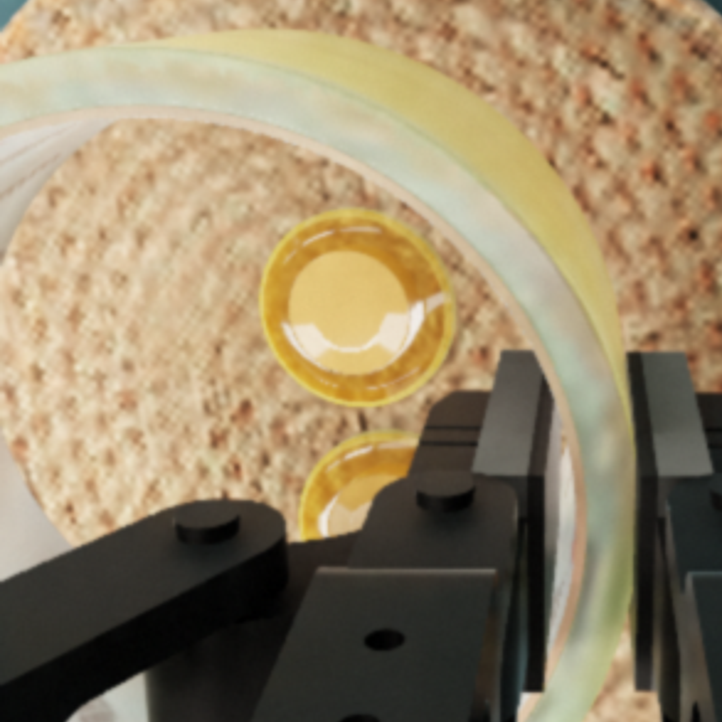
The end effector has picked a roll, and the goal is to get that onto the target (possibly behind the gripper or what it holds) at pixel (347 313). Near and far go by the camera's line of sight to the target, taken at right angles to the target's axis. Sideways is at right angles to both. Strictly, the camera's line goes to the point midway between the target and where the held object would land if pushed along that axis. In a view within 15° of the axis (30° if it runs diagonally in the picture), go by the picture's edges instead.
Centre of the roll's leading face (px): (286, 371)
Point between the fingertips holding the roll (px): (592, 454)
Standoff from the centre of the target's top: 21.9 mm
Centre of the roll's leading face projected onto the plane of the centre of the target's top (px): (344, 334)
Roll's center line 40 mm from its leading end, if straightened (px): (134, 467)
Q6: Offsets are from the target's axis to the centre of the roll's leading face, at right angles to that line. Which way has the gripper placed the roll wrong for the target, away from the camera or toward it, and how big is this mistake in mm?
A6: Away from the camera, 2.2 mm.
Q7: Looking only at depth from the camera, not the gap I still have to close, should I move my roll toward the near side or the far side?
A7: Toward the near side.
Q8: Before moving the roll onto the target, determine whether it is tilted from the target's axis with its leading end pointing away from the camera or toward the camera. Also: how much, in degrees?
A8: Away, 9 degrees
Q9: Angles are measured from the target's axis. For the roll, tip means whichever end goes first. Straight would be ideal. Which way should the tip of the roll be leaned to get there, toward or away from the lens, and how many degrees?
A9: Toward the lens, 9°
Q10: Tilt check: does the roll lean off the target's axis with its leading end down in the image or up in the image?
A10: Up
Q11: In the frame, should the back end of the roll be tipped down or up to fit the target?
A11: up
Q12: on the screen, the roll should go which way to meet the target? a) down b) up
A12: b
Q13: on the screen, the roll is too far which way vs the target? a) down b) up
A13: a
